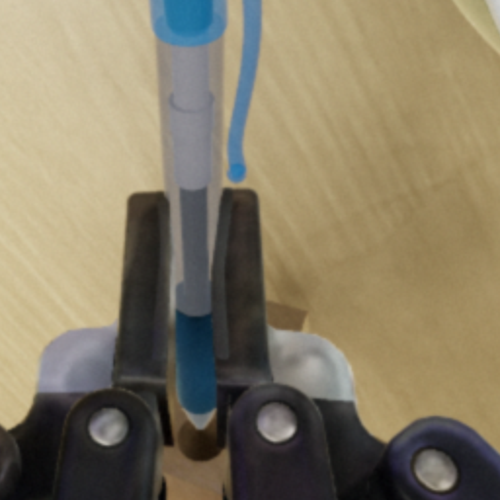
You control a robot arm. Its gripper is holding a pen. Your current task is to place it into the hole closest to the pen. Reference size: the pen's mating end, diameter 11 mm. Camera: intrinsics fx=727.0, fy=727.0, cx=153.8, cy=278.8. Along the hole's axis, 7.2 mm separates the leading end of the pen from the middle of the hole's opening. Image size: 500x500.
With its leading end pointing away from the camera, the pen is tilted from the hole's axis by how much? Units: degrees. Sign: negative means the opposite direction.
-2

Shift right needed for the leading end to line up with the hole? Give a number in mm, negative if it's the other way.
-0.4

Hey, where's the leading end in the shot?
(200, 426)

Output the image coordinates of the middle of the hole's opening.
(201, 438)

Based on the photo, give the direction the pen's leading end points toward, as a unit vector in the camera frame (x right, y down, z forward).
[0.06, 0.64, 0.77]

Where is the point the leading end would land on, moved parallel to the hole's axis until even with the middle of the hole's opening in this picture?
(203, 438)

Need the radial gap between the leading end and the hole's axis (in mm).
0.5
